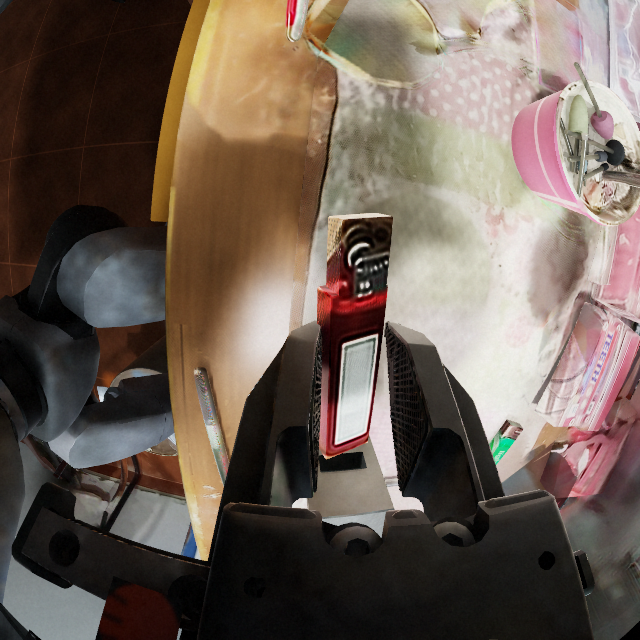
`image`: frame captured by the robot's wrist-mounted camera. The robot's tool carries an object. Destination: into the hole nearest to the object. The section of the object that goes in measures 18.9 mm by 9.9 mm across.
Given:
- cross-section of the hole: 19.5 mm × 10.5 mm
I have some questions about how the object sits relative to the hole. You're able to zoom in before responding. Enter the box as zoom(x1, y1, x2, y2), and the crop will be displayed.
zoom(250, 290, 480, 520)
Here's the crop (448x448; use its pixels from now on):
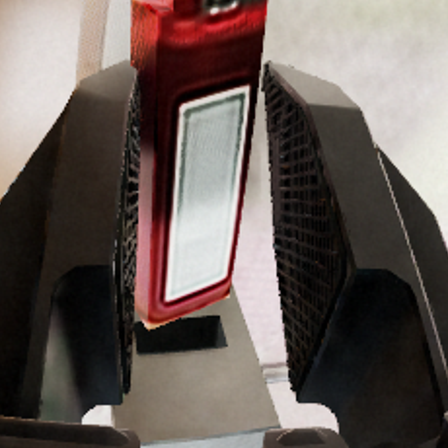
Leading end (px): (179,300)
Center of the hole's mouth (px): (179,334)
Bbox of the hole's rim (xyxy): [132, 314, 229, 355]
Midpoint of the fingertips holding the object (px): (193,71)
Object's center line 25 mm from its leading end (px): (184,210)
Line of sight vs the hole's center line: 44°
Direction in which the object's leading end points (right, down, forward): [0.00, 0.90, 0.44]
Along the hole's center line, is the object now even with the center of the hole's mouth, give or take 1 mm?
No
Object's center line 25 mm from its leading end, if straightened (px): (183,201)
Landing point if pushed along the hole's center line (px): (177,336)
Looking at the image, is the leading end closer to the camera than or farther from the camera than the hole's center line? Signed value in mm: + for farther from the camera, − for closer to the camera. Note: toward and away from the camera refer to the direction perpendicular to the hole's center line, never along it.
-0.5
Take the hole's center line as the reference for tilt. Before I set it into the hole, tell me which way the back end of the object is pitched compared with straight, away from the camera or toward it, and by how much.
Toward the camera by 6°
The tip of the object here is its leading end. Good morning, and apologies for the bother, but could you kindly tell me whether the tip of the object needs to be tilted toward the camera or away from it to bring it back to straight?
Toward
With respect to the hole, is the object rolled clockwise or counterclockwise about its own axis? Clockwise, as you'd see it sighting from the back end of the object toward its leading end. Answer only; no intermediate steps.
Counterclockwise
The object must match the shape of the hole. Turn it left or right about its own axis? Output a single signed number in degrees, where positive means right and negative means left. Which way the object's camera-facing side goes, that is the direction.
-19
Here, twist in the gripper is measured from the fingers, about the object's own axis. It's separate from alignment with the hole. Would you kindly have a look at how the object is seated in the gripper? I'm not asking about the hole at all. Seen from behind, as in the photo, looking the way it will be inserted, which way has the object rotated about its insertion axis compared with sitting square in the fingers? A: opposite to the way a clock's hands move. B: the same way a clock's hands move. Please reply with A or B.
A
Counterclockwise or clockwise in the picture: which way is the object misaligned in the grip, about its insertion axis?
counterclockwise
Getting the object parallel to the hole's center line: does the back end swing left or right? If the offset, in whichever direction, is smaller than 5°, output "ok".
ok
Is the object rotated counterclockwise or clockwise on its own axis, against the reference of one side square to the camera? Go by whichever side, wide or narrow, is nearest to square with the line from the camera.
Counterclockwise
